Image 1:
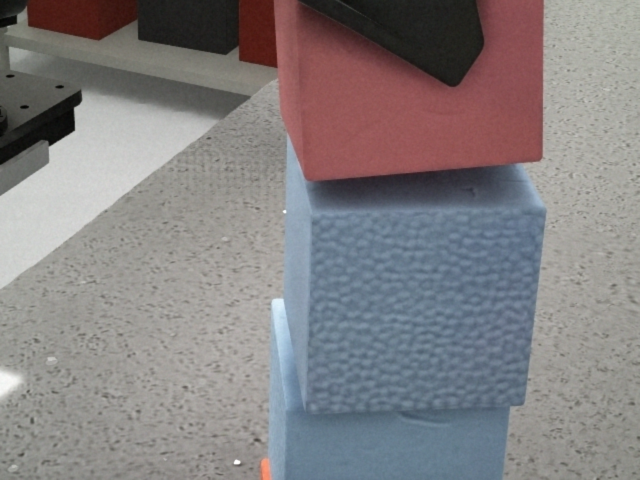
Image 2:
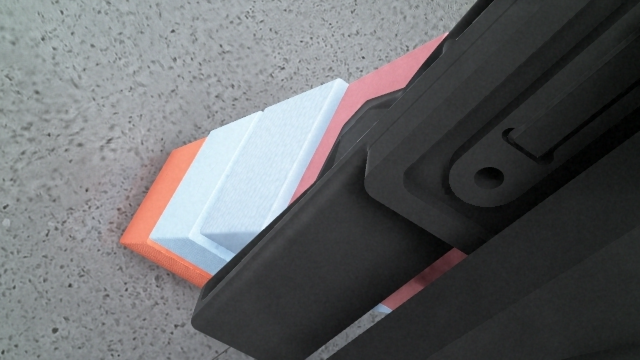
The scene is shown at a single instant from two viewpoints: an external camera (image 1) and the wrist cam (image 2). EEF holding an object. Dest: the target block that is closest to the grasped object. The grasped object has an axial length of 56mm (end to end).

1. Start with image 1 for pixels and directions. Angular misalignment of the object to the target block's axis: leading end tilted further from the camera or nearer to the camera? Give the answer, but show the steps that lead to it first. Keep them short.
Leading end at (404, 137)
10 mm back along its center line: (402, 98)
If it were straight, that would be at (406, 99)
The difference has a component of 1.6 px further from the camera
At about 1.57 px/mm, that's 1.6 / 1.57 = 1.0 mm
Its rear end leans asin(1.0 / 10) = 6° that way, so its leading end points nearer to the camera
=> Nearer
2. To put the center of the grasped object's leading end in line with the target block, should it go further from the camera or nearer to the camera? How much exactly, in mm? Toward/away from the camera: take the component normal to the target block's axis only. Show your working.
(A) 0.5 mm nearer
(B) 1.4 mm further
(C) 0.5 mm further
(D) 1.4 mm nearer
Image 1: leading end at (404, 137), target block at (410, 158)
Image 2: leading end at (382, 203), target block at (371, 197)
Let g be the gap along the axis, d the offset away from image 1's camera, and s the offset to the right in image 1
s ≈ -1.8 mm
In image 1 it looks 5.0 mm out along the axis: 0.91 g + 0.41 d = 5.0
In image 2 it looks 3.2 mm out along the axis: 0.56 g - 0.58 d + 0.6 s = 3.2
Solving: g = 6.1 mm, d = -1.4 mm
=> B
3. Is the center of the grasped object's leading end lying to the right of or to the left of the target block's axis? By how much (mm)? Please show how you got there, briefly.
Leading end at (404, 137), target block at (410, 158)
Gap along the axis ≈ 6.1 mm
Pushed straight on, it lands at (402, 160)
Its miss has a component of 7.3 px to the left
Scale that way ≈ 4.08 px/mm
Offset = 7.3 / 4.08 = 1.8 mm
=> 1.8 mm left
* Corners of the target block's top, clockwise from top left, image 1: (286, 115), (496, 111), (549, 207), (310, 213)
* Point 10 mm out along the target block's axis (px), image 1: (412, 121)
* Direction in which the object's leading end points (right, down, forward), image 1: [0.05, 0.93, 0.36]
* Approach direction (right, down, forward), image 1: [-0.03, 0.89, 0.46]
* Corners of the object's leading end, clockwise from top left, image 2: (348, 82), (482, 170), (416, 324), (267, 242)
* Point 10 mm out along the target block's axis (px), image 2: (390, 195)
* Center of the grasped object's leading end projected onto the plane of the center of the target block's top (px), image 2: (371, 204)
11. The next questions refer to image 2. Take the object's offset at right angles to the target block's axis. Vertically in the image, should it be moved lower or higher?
Higher
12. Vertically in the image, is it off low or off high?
Low
